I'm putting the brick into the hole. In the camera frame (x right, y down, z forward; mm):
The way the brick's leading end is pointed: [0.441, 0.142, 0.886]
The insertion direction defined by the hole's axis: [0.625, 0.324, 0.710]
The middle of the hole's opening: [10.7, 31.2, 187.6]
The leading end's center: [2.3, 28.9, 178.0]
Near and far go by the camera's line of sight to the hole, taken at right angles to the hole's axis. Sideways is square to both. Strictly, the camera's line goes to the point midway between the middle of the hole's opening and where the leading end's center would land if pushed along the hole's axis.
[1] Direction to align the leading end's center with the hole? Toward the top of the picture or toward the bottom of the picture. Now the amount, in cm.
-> 0.19 cm up
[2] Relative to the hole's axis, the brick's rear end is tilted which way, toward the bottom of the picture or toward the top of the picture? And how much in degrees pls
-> 8° down
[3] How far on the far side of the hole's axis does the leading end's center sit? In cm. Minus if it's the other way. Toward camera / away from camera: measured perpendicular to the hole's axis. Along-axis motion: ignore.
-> -0.04
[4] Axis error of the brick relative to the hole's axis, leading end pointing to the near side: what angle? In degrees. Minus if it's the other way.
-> -16
